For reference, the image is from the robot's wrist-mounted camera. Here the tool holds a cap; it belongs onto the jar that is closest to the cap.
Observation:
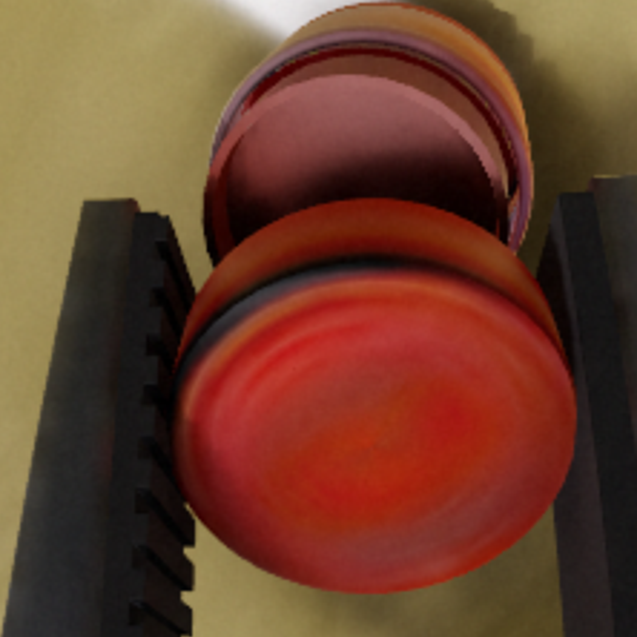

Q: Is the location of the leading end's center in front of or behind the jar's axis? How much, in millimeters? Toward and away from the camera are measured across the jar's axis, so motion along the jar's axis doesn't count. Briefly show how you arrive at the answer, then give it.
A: Leading end at (369, 371), jar at (353, 227)
Gap along the axis ≈ 5.0 mm
Pushed straight on, it lands at (375, 346)
Its miss has a component of 108.3 px away from the viewer
Scale that way ≈ 9.92 px/mm
Offset = 108.3 / 9.92 = 10.9 mm
Final answer: 10.9 mm behind
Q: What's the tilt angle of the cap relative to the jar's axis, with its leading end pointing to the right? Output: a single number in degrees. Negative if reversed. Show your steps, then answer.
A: Leading end at (369, 371)
10 mm back along its center line: (371, 435)
If it were straight, that would be at (355, 430)
The difference has a component of 17.6 px to the right
At about 12.43 px/mm, that's 17.6 / 12.43 = 1.4 mm
Its back end leans asin(1.4 / 10) = 8° that way, so its leading end points to the left
Final answer: -8
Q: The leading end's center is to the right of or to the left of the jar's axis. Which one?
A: Right
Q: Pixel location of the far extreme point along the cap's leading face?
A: (323, 512)
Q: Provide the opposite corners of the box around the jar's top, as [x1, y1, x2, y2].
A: [202, 74, 509, 365]
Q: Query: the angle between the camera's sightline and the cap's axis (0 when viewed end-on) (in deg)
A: 32
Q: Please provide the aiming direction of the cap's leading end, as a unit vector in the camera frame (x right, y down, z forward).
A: [0.05, -0.28, 0.96]
